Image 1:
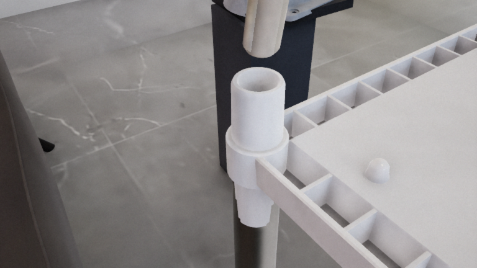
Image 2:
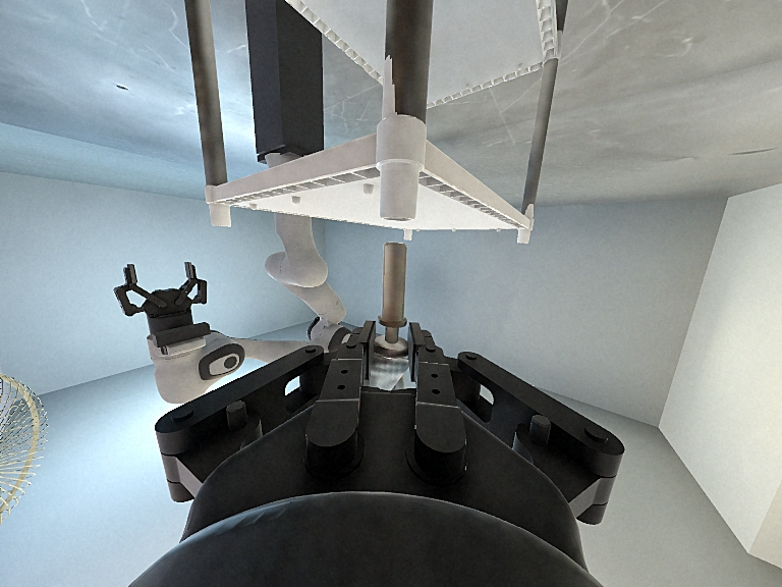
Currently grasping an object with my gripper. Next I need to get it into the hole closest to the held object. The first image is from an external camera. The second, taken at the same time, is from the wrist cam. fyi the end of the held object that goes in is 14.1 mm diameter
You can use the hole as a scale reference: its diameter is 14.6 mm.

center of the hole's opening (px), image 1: (258,79)
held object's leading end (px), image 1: (259,50)
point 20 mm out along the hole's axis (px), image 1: (259,29)
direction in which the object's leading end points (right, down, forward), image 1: [-0.09, 0.76, 0.65]
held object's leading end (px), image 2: (395,241)
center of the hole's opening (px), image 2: (397,219)
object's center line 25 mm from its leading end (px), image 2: (392,283)
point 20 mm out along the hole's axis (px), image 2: (395,255)
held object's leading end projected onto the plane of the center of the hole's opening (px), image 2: (396,219)
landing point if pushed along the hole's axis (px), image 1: (258,80)
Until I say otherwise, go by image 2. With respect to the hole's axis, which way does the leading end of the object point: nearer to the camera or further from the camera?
nearer
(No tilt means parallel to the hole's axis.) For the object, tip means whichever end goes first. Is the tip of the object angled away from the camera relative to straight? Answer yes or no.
no
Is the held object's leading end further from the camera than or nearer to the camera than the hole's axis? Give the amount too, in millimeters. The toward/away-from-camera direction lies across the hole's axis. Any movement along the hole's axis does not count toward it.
0 mm
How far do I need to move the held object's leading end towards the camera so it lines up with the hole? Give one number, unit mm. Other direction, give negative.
0
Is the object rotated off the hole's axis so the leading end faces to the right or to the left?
right
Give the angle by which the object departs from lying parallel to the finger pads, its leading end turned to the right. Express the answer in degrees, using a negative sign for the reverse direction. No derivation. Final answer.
2.0
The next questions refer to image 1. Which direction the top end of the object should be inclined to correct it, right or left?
It should be inclined to the left.
